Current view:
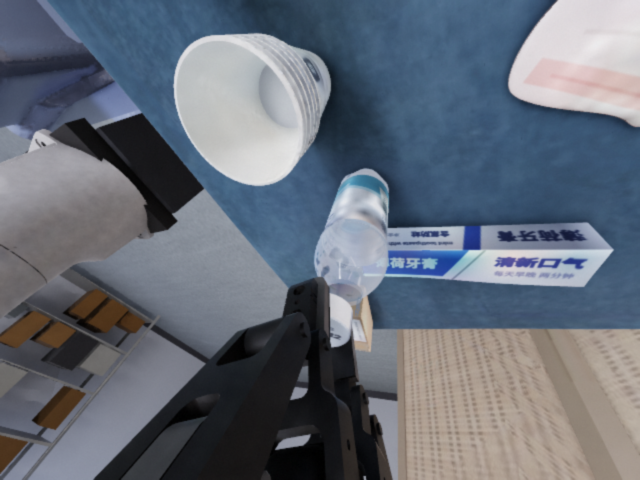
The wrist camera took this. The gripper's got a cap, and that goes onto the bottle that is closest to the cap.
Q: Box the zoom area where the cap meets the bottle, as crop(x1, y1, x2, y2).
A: crop(260, 250, 380, 370)
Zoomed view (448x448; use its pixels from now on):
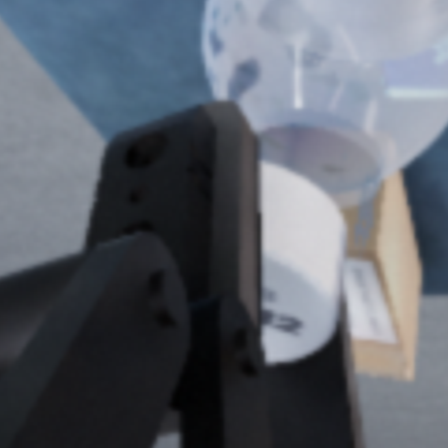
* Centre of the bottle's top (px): (299, 227)
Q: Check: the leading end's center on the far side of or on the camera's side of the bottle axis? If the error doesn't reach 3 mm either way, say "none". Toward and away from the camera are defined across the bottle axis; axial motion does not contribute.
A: Camera's side
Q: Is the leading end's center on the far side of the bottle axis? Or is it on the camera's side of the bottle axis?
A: Camera's side
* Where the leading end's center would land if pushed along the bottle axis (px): (262, 180)
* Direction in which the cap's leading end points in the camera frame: [0.21, -0.57, 0.79]
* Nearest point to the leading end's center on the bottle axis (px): (291, 265)
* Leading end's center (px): (252, 219)
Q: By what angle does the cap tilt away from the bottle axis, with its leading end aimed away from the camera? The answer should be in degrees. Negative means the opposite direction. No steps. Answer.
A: +7
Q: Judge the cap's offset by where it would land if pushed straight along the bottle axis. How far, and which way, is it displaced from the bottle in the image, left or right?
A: 7.8 mm left
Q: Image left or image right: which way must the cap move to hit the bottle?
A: Image right
